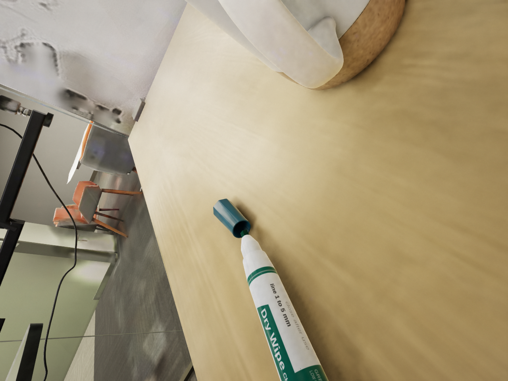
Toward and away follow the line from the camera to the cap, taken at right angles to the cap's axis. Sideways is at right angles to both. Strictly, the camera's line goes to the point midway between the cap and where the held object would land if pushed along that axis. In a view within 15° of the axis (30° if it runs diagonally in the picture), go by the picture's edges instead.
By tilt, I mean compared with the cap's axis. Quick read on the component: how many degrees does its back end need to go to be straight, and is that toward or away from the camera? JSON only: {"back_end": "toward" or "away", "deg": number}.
{"back_end": "toward", "deg": 5}
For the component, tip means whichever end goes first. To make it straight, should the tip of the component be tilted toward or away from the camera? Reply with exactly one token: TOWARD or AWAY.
AWAY
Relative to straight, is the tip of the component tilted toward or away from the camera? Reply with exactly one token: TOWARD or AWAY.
TOWARD
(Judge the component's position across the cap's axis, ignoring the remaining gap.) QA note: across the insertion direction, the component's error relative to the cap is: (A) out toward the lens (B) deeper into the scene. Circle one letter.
A
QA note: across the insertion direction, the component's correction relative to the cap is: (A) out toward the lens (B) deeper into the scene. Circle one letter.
B
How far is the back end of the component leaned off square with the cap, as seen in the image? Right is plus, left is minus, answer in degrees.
-15°
